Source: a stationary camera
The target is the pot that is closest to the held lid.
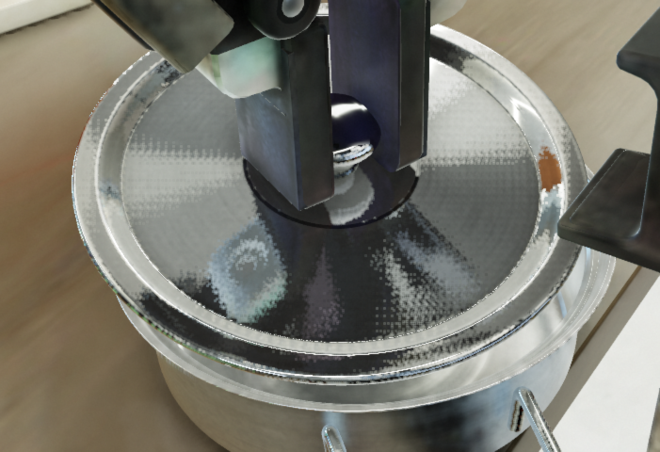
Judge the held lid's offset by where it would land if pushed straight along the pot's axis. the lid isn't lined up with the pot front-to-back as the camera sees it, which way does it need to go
forward, toward the camera
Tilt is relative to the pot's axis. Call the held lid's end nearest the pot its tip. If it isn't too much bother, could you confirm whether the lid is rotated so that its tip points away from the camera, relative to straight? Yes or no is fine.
Yes
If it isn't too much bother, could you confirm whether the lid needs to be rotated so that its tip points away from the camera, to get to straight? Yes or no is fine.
No
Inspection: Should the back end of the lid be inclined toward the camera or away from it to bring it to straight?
The back end should be inclined 10.4° away from the camera.
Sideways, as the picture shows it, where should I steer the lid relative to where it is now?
Further right
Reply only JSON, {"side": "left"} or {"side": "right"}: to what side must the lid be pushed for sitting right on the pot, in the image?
{"side": "right"}
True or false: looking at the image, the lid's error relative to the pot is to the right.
False
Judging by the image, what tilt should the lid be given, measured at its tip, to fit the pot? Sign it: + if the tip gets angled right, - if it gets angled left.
5.6°
